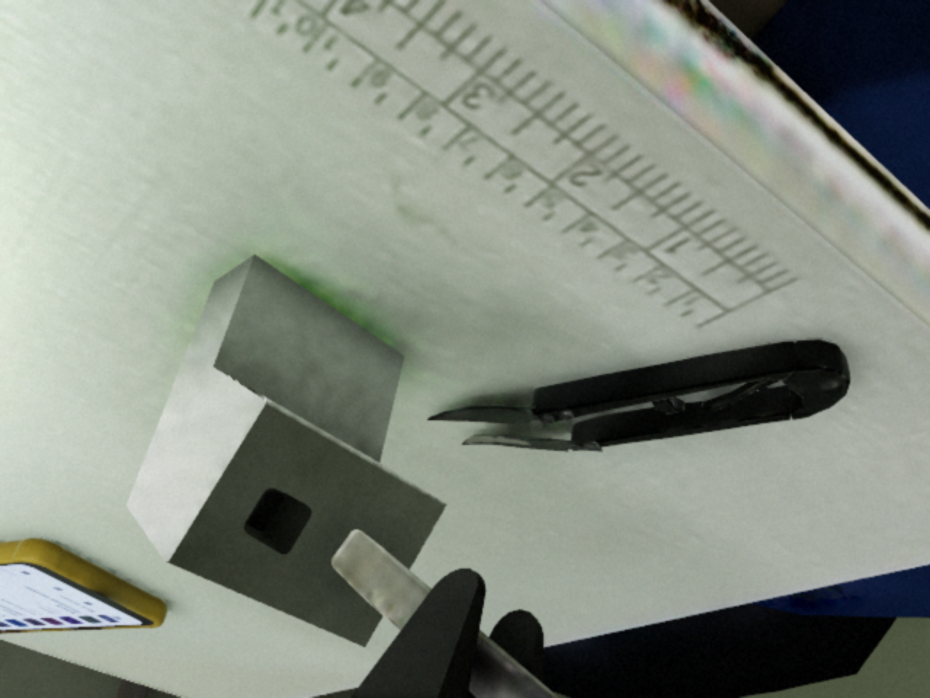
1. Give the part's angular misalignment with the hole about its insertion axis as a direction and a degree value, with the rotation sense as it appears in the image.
clockwise 7 deg
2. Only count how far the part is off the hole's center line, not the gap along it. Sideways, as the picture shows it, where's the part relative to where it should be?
Too far right
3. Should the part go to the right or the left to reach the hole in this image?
The left
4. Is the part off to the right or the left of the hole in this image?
The right
